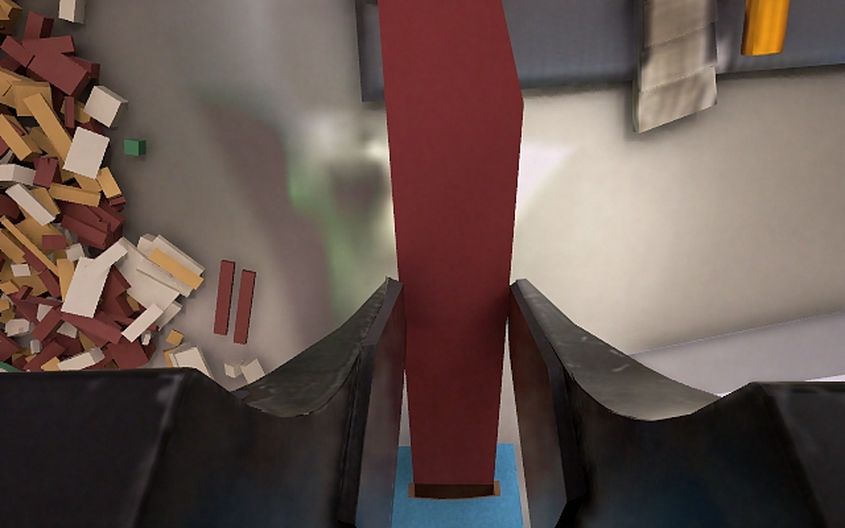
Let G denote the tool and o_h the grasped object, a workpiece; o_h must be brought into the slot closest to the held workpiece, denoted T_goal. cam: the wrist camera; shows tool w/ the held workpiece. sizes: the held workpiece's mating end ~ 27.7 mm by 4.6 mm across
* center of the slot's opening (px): (454, 490)
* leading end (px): (453, 479)
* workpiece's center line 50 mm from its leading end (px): (452, 378)
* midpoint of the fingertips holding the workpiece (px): (454, 276)
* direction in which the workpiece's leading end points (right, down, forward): [0.04, 0.81, 0.59]
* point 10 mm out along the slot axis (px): (453, 477)
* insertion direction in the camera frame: [0.06, 0.73, 0.68]
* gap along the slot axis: 13.0 mm
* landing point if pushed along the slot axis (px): (454, 496)
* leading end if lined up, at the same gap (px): (453, 473)

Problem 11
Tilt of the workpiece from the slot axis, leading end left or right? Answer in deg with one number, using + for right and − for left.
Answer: -1

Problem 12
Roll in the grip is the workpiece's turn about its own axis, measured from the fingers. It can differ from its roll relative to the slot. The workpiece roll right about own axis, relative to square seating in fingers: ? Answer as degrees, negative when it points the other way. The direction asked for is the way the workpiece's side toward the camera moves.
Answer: 0

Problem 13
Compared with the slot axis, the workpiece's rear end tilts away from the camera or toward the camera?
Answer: away

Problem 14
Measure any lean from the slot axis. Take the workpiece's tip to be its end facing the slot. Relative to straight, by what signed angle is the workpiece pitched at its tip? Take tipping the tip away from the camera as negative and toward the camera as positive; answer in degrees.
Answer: +7°

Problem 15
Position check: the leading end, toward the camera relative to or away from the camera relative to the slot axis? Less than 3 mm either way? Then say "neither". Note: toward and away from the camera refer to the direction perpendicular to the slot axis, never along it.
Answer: neither

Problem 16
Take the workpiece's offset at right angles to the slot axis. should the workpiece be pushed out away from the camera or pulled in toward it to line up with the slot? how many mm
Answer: pushed out away from the camera, 2.1 mm
